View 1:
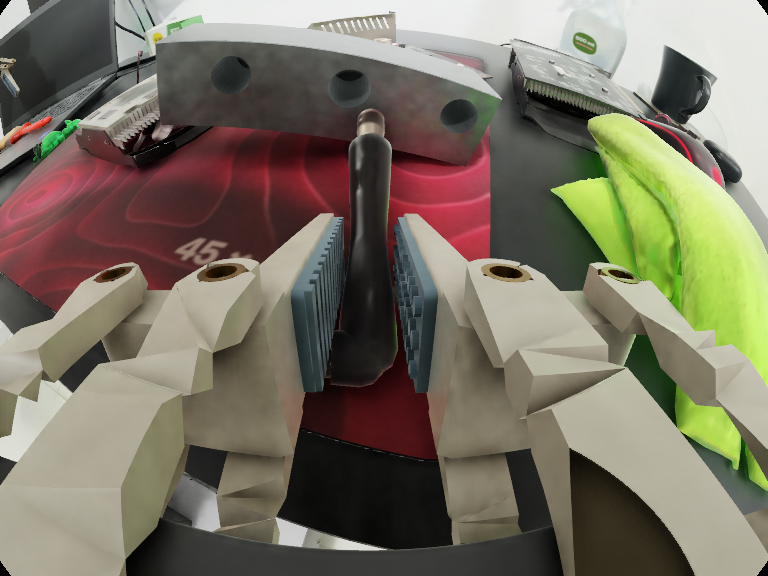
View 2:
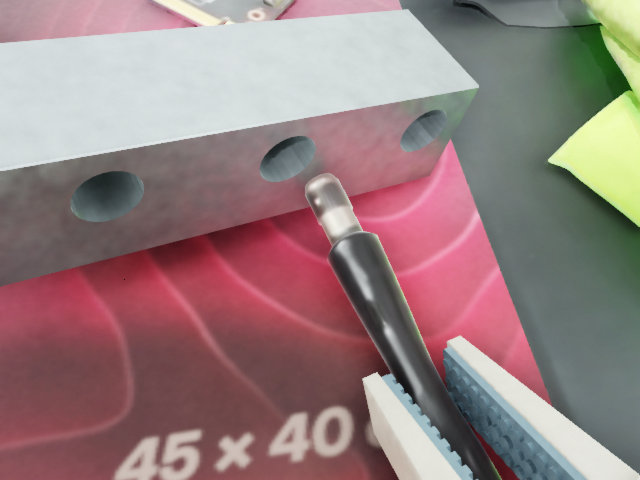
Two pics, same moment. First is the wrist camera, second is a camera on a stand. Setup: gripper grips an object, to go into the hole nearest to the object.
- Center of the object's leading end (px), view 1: (371,117)
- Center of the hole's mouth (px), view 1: (349,89)
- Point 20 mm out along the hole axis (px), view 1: (349,107)
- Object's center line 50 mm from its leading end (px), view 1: (367,201)
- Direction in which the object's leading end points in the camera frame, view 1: [0.00, -0.89, 0.45]
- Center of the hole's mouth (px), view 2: (288,159)
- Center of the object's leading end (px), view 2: (319,182)
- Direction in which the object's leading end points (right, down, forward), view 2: [-0.40, -0.85, 0.35]
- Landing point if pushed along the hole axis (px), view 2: (314,175)
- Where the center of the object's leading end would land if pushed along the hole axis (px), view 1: (370,114)

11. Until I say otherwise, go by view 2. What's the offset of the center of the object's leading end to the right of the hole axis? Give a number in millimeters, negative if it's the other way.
+4

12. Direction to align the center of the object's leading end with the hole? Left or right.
Left

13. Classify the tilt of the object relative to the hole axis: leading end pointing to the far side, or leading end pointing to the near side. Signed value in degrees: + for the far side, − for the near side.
-6

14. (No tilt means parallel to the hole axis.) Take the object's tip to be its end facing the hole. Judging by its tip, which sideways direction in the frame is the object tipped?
Right

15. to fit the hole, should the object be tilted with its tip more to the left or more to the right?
left

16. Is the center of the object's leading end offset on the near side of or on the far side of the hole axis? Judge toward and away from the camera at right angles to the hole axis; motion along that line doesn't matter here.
Far side

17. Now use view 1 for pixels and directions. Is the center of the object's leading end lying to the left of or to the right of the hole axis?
Right

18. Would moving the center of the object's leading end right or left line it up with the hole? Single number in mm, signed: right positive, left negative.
-8

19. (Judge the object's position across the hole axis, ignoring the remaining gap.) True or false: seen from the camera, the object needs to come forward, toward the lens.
True

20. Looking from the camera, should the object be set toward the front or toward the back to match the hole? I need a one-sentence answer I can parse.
It should be set toward the front.
